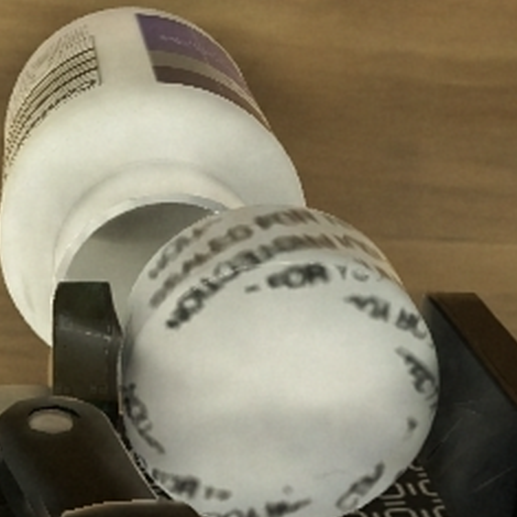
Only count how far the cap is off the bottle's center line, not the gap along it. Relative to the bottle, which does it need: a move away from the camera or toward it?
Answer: toward
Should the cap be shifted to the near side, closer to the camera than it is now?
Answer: Yes
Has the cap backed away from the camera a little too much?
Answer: Yes
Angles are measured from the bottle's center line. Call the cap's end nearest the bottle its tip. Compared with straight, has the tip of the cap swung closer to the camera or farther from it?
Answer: closer
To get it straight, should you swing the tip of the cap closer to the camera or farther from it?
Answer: farther
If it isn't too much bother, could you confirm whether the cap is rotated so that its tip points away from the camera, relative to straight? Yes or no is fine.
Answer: No
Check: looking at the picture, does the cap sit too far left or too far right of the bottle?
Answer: Too far right
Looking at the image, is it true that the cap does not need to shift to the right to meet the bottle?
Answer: Yes
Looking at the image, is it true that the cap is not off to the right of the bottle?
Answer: No
